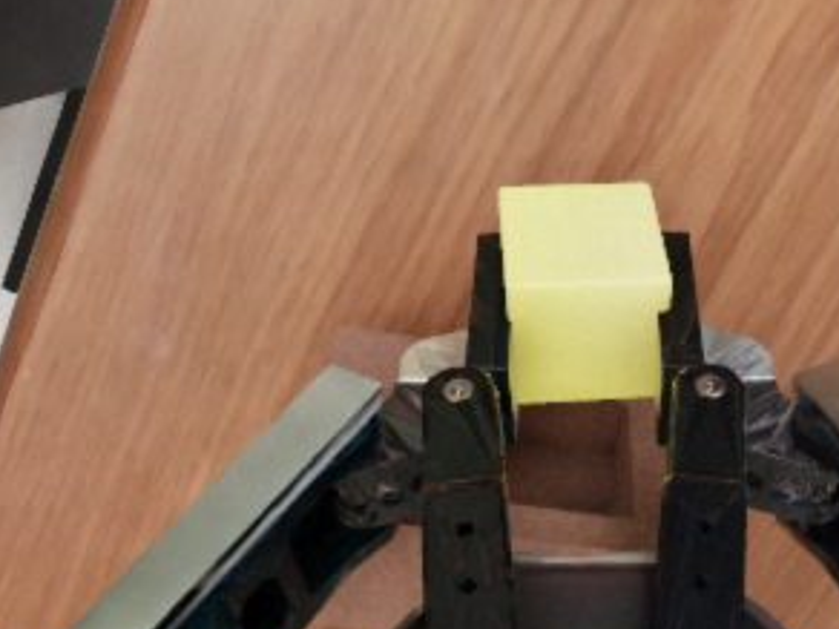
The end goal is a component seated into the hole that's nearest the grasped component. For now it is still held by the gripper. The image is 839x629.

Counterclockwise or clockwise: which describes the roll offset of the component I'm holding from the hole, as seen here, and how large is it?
Counterclockwise, 5°.
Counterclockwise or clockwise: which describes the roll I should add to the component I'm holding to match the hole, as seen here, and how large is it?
Clockwise, 5°.
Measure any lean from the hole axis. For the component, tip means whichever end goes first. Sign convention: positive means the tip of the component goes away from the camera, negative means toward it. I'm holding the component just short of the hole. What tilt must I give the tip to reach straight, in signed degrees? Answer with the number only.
-4
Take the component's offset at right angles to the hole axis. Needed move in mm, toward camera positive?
6.9 mm
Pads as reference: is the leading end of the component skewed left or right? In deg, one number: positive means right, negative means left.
-2
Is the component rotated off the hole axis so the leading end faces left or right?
right
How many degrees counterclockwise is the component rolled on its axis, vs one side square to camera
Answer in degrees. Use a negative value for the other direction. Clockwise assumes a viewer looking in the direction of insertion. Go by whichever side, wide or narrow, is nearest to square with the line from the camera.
+6
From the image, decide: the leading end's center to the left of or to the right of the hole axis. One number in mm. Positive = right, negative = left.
-1.6
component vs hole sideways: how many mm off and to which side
1.6 mm, left
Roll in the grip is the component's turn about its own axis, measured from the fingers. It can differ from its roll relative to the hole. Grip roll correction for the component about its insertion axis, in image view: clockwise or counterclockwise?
clockwise
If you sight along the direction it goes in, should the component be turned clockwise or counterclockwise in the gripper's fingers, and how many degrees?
Clockwise, 5 degrees
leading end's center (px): (581,348)
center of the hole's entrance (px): (558,449)
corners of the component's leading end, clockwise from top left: (505,302), (642,296), (663,399), (511,407)
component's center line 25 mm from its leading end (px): (584,248)
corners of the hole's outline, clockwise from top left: (488,383), (628,404), (635,520), (478,499)
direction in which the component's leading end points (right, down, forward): [-0.03, 0.69, 0.72]
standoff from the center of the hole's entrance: 22.4 mm
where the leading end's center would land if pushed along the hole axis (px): (558,424)
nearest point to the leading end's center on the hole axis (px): (581,372)
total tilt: 12°
